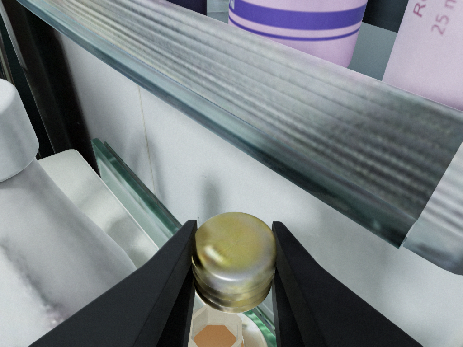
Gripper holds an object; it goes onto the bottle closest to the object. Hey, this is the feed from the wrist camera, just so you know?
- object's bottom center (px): [232, 274]
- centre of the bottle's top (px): [214, 329]
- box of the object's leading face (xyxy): [192, 240, 272, 313]
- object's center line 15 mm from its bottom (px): [233, 248]
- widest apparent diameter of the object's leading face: 80 px
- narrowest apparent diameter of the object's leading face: 72 px
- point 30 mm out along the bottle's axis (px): [215, 284]
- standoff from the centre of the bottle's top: 26.7 mm
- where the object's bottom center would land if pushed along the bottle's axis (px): [230, 314]
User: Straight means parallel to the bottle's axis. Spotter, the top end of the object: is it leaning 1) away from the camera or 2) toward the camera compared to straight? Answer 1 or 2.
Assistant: 2
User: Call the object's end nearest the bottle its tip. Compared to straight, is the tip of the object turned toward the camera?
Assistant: No
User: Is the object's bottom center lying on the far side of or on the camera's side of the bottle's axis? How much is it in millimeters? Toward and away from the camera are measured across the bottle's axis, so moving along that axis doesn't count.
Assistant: far side, 6.0 mm
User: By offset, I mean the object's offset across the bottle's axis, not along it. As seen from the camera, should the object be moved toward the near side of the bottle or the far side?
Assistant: near
